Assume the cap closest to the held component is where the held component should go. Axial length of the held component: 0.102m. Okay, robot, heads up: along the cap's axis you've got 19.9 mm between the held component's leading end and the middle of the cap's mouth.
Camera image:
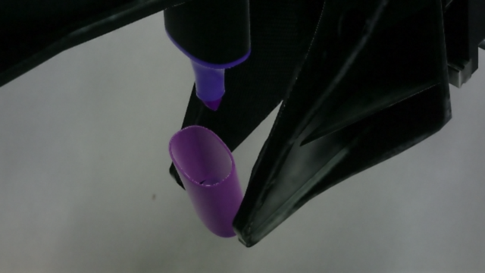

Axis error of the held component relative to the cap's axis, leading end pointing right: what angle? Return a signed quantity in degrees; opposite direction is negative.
-10

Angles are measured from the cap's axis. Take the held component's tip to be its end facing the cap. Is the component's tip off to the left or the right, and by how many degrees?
The left, 10°

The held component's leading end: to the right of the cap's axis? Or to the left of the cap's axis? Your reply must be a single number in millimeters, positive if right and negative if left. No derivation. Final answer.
7.4

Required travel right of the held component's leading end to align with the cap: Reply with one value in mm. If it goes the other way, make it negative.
-7.4

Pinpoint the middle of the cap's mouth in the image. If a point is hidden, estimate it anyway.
(200, 155)

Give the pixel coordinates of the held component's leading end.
(211, 109)

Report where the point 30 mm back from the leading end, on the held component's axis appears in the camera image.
(205, 24)

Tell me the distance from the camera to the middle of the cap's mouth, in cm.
22.0 cm

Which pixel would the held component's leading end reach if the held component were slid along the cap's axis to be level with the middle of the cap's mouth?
(224, 151)

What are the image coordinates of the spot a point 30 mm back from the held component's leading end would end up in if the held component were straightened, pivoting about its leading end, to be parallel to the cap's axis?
(186, 31)
